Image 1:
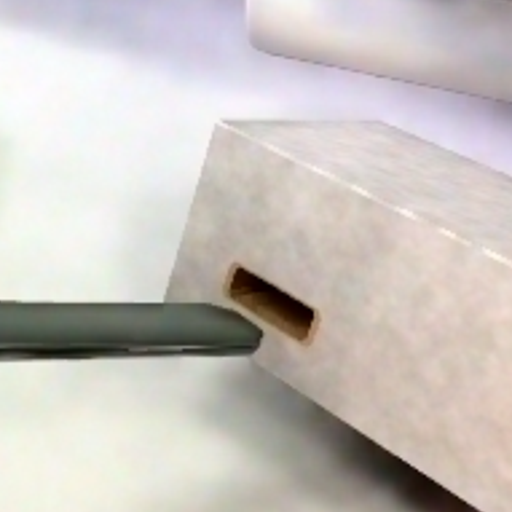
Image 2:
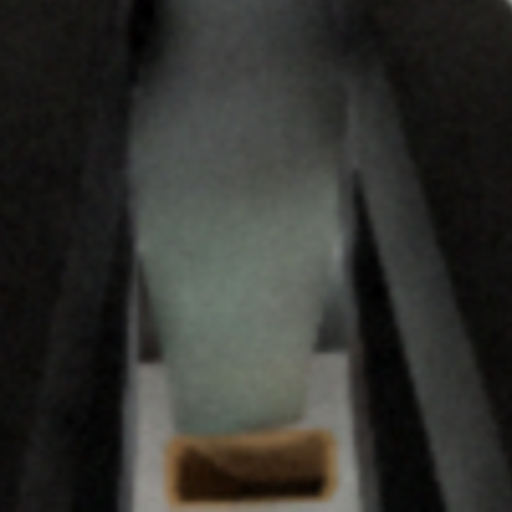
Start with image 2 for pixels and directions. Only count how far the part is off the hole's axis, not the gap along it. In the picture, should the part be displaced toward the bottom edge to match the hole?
Yes
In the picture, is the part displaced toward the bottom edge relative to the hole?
No
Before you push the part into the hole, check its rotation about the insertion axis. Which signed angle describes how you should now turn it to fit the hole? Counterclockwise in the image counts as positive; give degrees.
-4°
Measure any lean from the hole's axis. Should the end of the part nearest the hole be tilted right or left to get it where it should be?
right
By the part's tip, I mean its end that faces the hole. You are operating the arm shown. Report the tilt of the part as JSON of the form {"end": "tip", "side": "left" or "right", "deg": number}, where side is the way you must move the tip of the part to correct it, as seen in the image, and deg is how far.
{"end": "tip", "side": "right", "deg": 15}
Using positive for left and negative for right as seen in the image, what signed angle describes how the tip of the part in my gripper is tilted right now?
15°
